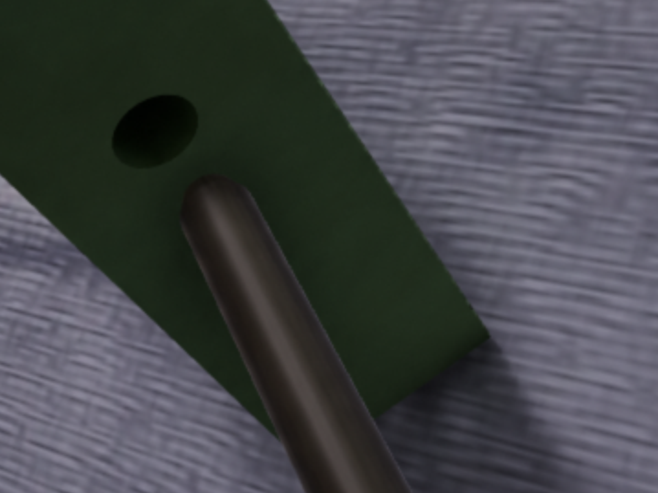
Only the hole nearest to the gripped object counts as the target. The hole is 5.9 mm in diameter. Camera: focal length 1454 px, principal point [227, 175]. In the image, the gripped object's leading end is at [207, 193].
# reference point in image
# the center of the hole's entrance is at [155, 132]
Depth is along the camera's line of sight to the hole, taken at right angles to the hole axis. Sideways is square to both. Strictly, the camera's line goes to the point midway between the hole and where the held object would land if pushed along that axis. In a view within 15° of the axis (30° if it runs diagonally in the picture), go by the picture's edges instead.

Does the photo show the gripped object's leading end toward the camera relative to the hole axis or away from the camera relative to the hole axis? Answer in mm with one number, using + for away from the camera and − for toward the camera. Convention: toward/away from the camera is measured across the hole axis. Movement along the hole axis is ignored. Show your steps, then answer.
Leading end at [207, 193], hole at [155, 132]
Gap along the axis ≈ 9.1 mm
Pushed straight in, it lands at [150, 102]
Its miss has a component of 27.8 px toward the camera
Scale that way ≈ 11.18 px/mm
Offset = 27.8 / 11.18 = 2.5 mm
Final answer: -2.5
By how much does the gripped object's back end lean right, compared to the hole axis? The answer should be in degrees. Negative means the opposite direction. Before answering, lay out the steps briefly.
Leading end at [207, 193]
20 mm back along its center line: [340, 457]
If it were straight, that would be at [367, 448]
The difference has a component of 27.9 px left
At about 20.18 px/mm, that's 27.9 / 20.18 = 1.4 mm
Its back end leans asin(1.4 / 20) = 4° that way, so its leading end points right
Final answer: -4
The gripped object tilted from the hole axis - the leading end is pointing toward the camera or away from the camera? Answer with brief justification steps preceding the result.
Leading end at [207, 193]
20 mm back along its center line: [340, 457]
If it were straight, that would be at [367, 448]
The difference has a component of 5.9 px toward the camera
At about 10.3 px/mm, that's 5.9 / 10.3 = 0.6 mm
Its back end leans asin(0.6 / 20) = 2° that way, so its leading end points away from the camera
Final answer: away
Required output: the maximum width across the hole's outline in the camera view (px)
93 px
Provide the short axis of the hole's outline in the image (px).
65 px
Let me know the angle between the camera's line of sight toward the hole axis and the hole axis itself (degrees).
45°
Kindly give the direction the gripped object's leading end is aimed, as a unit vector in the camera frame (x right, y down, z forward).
[-0.34, -0.64, 0.69]
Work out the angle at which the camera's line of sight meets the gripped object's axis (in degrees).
47°
